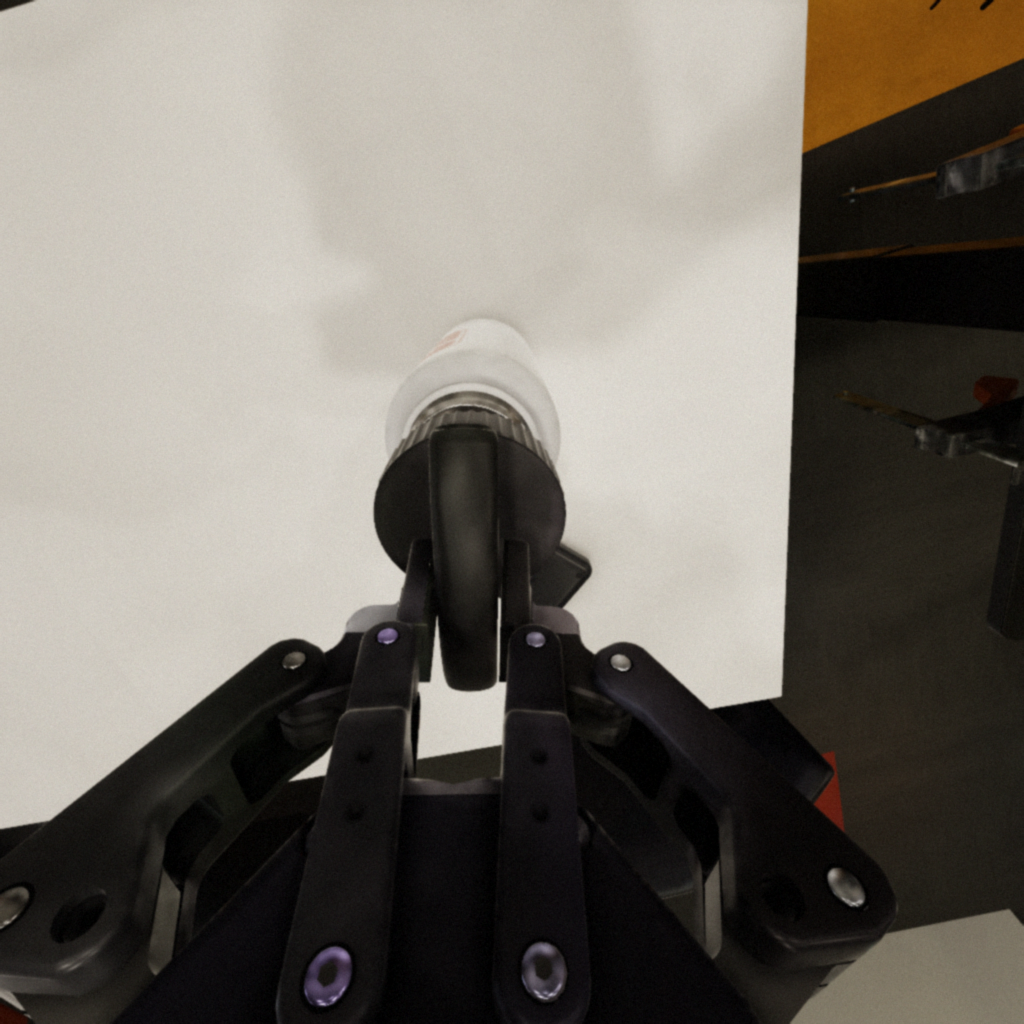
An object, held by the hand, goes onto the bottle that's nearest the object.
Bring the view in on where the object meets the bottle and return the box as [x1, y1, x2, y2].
[300, 330, 670, 700]
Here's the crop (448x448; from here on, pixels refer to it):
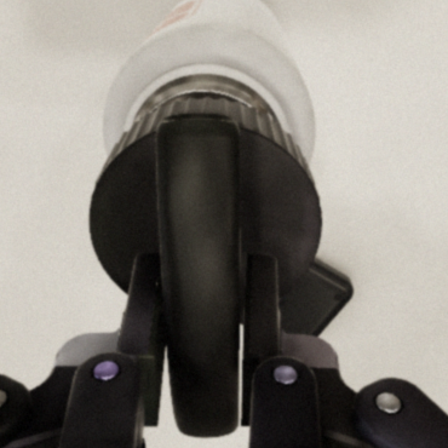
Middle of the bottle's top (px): [204, 165]
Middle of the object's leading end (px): [208, 196]
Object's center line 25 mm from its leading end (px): [206, 237]
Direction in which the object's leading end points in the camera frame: [-0.05, -0.51, 0.86]
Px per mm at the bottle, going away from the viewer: 2.5
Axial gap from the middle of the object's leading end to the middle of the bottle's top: 26.8 mm
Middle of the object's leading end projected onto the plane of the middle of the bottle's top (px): [212, 167]
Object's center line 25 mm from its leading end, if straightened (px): [204, 231]
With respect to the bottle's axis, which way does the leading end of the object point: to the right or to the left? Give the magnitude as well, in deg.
2 degrees left
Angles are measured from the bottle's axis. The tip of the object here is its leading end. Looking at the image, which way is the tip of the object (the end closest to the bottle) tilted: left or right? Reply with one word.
left
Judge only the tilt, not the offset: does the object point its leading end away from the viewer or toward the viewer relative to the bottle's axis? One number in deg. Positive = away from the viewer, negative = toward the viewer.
-4
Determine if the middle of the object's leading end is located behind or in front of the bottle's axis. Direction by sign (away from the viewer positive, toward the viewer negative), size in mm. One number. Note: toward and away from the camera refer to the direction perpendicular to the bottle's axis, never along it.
0.1
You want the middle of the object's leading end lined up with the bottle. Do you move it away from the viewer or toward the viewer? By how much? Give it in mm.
0.1 mm toward
